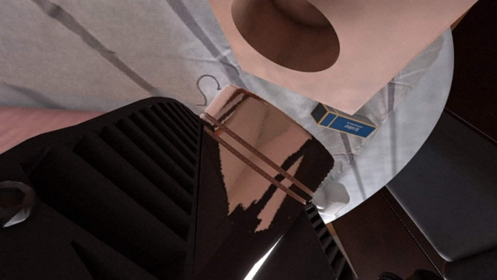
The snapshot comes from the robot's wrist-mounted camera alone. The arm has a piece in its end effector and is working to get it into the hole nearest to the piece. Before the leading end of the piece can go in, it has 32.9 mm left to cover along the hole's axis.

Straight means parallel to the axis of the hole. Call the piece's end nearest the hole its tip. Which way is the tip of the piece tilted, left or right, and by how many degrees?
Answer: Right, 9 degrees
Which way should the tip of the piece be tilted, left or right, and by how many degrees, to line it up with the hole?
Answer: Left, 9 degrees
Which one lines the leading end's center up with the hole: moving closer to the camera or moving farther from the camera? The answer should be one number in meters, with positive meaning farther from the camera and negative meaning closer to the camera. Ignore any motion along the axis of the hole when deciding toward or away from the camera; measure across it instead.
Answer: 0.0106
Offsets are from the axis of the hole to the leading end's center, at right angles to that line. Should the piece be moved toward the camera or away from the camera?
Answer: away from the camera
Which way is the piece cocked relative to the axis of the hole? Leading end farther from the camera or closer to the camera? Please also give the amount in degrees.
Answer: closer, 1°
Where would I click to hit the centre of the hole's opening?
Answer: (282, 38)
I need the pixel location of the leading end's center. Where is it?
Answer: (277, 125)
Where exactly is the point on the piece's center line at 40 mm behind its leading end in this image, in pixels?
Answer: (204, 223)
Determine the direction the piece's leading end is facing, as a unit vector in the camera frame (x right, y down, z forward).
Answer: [0.60, -0.80, 0.03]
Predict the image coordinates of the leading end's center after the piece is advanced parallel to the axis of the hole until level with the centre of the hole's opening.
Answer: (321, 39)
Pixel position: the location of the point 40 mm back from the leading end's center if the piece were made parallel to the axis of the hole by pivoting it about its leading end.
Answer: (221, 234)
